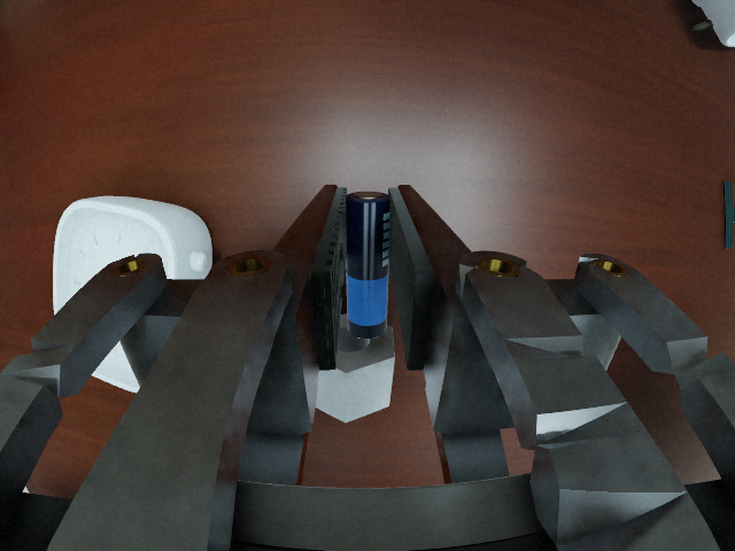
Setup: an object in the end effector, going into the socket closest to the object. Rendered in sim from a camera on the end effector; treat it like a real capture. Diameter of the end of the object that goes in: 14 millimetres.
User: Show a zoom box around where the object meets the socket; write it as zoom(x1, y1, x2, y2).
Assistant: zoom(270, 160, 480, 370)
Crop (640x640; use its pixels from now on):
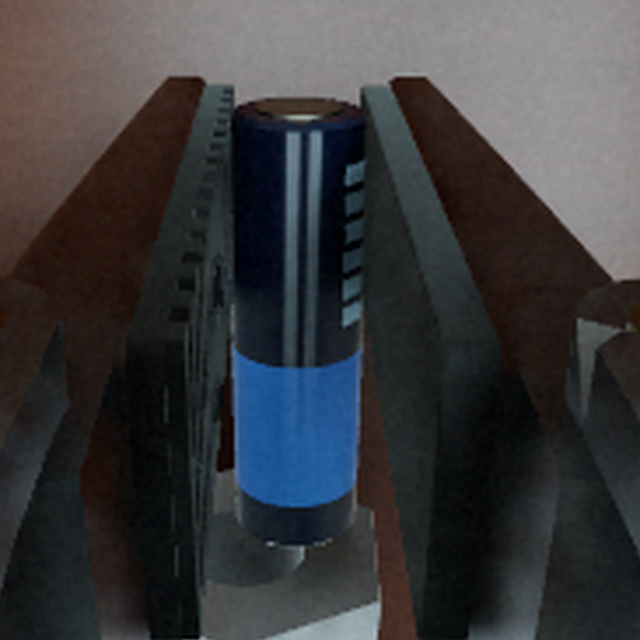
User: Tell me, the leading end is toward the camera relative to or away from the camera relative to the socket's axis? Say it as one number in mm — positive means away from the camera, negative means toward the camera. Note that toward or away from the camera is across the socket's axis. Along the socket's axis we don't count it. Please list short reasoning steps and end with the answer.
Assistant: Leading end at (295, 525), socket at (241, 547)
Gap along the axis ≈ 3.4 mm
Pushed straight in, it lands at (294, 548)
Its miss has a component of 0.5 px away from the camera
Scale that way ≈ 4.93 px/mm
Offset = 0.5 / 4.93 = 0.1 mm
Answer: +0.1
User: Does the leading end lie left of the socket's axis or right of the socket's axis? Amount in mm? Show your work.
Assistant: Leading end at (295, 525), socket at (241, 547)
Gap along the axis ≈ 3.4 mm
Pushed straight in, it lands at (294, 548)
Its miss has a component of 53.2 px right
Scale that way ≈ 8.27 px/mm
Offset = 53.2 / 8.27 = 6.4 mm
Answer: right, 6.4 mm
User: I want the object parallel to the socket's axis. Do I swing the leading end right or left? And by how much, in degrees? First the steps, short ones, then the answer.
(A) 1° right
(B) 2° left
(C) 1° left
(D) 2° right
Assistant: Leading end at (295, 525)
50 mm back along its center line: (298, 107)
If it were straight, that would be at (317, 109)
The difference has a component of 18.9 px left
At about 10.04 px/mm, that's 18.9 / 10.04 = 1.9 mm
Its tail end leans asin(1.9 / 50) = 2° that way, so its leading end points right
Answer: B
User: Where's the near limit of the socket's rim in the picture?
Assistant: (238, 586)
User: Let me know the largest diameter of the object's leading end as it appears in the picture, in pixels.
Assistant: 108 px
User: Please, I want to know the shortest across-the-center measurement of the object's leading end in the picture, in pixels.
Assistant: 61 px
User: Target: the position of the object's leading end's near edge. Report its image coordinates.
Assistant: (295, 557)
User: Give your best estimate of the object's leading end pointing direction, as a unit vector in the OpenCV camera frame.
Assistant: [-0.01, 0.90, 0.43]
